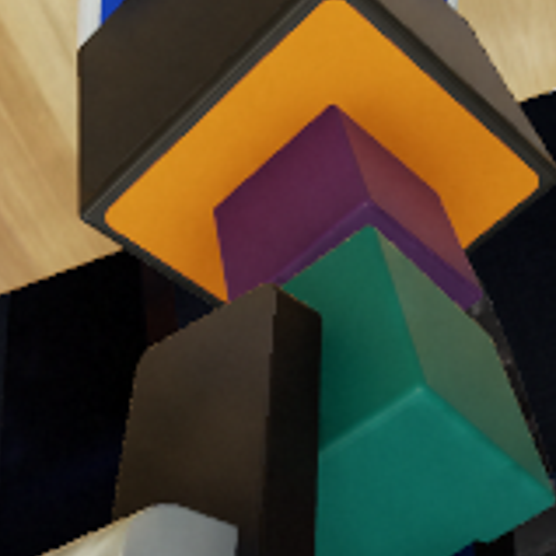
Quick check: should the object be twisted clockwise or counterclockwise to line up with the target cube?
counterclockwise
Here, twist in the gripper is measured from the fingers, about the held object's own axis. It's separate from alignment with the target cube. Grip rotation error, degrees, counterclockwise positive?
-5.5°
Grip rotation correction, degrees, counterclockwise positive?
+5.5°
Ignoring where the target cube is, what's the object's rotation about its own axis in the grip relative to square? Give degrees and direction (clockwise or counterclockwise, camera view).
5.5° clockwise
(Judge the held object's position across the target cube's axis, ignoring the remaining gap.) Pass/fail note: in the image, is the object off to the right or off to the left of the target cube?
Off to the left
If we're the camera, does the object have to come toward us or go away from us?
away from us
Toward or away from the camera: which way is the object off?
Toward the camera
